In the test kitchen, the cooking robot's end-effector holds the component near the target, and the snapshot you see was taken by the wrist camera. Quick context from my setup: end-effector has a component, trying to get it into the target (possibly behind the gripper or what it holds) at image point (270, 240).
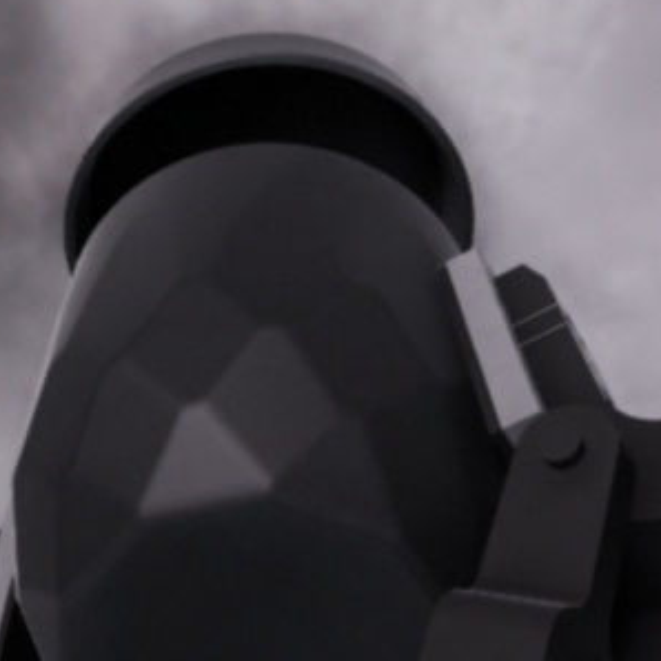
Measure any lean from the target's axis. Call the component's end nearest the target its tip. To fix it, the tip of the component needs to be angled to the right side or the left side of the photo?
It needs to be angled to the left side.

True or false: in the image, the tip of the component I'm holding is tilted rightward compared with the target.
True

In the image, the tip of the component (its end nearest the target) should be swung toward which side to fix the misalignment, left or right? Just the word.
left

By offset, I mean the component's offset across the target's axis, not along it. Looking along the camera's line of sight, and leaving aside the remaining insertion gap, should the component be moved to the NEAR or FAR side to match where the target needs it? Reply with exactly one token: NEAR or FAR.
NEAR

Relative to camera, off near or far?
Far

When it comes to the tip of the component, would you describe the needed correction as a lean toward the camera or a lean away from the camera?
Toward

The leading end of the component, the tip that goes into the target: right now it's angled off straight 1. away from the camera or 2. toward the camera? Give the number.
1

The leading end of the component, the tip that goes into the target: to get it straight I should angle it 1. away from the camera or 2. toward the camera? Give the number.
2

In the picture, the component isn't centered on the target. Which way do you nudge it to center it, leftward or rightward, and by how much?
Rightward, 1.4 mm

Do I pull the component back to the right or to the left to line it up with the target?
right
